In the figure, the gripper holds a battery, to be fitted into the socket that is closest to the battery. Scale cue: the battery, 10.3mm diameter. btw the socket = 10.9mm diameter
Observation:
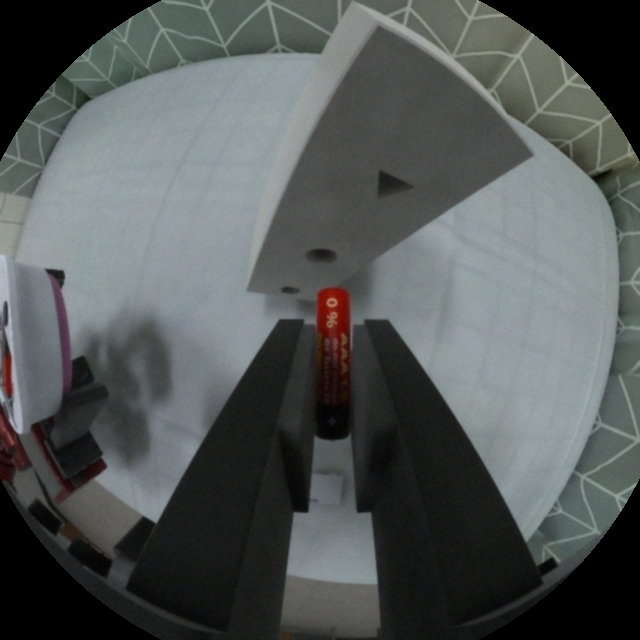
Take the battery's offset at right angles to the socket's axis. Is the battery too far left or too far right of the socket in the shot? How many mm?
Right, 4.2 mm

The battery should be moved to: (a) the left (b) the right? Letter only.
a

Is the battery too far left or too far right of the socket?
right
